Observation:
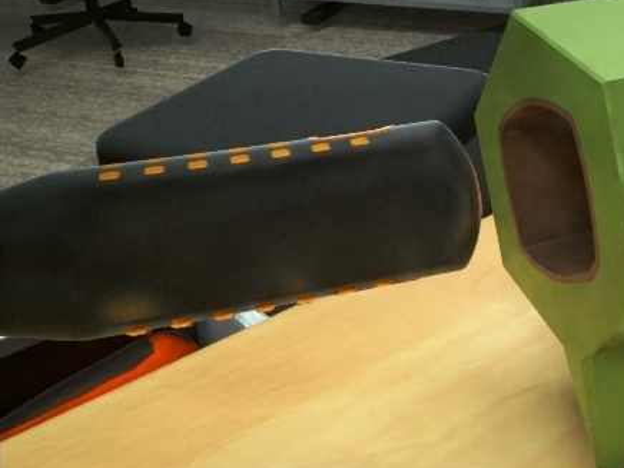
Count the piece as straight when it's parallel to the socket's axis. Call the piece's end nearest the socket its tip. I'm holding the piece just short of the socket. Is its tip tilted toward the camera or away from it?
Toward the camera.

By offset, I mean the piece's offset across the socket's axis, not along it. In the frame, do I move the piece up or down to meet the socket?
down

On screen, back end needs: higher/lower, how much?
Lower, 3°
